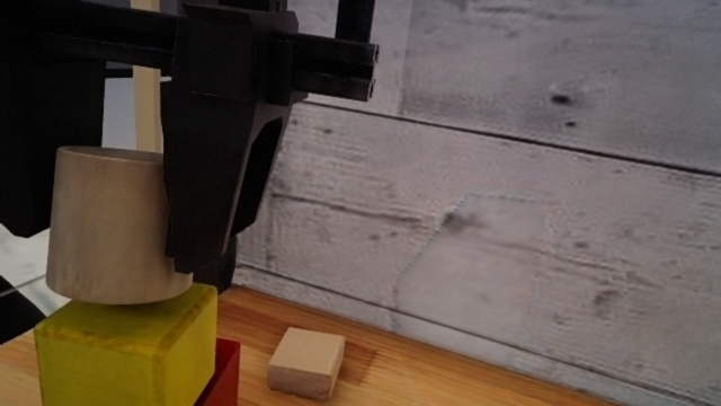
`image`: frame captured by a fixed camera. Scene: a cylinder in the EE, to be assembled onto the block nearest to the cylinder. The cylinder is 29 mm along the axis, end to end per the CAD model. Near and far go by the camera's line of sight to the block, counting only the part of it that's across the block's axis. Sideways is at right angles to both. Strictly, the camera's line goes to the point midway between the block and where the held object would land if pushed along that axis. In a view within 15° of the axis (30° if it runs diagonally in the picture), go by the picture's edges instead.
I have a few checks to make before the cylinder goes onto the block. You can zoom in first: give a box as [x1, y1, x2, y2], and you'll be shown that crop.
[0, 30, 370, 400]
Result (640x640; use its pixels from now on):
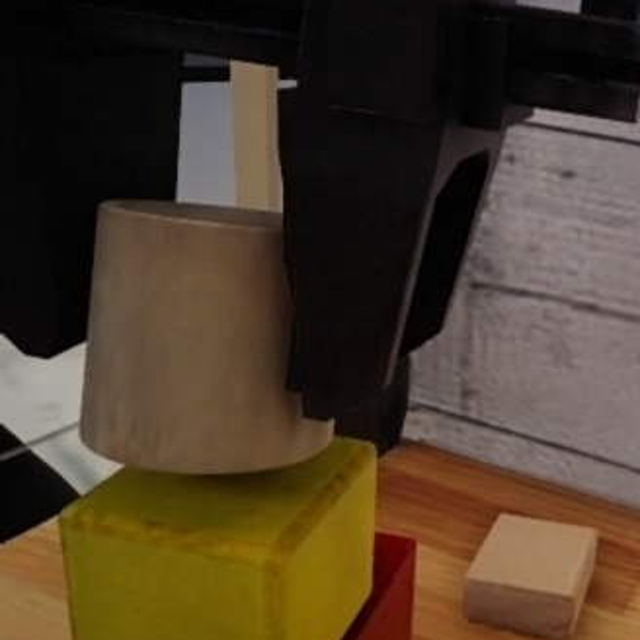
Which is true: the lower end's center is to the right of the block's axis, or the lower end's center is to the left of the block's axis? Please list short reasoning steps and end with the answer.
Lower end at (213, 434), block at (233, 469)
Gap along the axis ≈ 6.9 mm
Pushed straight on, it lands at (216, 479)
Its miss has a component of 17.5 px to the left
Scale that way ≈ 8.37 px/mm
Offset = 17.5 / 8.37 = 2.1 mm
Answer: left
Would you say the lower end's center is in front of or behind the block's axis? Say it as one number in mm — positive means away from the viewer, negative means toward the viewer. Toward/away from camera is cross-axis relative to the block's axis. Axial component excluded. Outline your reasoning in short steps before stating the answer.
Lower end at (213, 434), block at (233, 469)
Gap along the axis ≈ 6.9 mm
Pushed straight on, it lands at (216, 479)
Its miss has a component of 7.5 px toward the viewer
Scale that way ≈ 3.97 px/mm
Offset = 7.5 / 3.97 = 1.9 mm
Answer: -1.9
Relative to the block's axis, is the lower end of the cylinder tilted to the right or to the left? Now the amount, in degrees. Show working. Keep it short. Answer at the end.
Lower end at (213, 434)
20 mm back along its center line: (230, 284)
If it were straight, that would be at (205, 290)
The difference has a component of 25.1 px to the right
At about 9.02 px/mm, that's 25.1 / 9.02 = 2.8 mm
Its tail end leans asin(2.8 / 20) = 8° that way, so its lower end points to the left
Answer: left, 8°
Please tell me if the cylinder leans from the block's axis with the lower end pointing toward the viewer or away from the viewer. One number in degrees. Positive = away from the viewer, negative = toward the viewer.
-10
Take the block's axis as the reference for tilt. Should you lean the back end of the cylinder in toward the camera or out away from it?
toward
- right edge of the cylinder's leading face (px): (330, 434)
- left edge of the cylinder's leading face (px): (79, 433)
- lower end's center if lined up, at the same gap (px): (231, 425)
